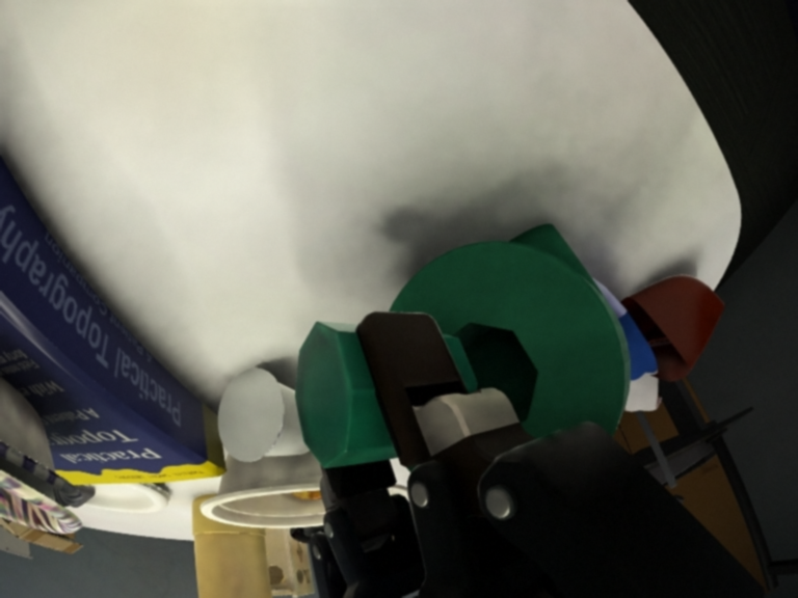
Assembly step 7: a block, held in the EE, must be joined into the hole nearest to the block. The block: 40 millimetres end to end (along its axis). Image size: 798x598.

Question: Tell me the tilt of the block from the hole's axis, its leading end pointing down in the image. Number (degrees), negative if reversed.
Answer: 5.6

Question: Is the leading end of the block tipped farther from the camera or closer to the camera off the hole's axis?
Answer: Closer

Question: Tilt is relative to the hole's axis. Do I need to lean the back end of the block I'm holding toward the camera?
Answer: Yes.

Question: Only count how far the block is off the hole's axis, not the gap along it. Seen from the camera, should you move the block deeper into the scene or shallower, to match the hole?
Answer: Shallower

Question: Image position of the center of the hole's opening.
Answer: (479, 381)

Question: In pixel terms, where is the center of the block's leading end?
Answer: (433, 389)

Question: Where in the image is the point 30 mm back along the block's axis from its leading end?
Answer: (348, 392)

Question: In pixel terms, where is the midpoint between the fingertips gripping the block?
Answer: (361, 356)

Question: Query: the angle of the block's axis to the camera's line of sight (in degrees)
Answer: 50.7°

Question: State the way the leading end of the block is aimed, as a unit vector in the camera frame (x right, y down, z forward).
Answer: [0.83, 0.10, 0.55]

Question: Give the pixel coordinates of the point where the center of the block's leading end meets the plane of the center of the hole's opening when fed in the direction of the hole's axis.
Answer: (453, 385)
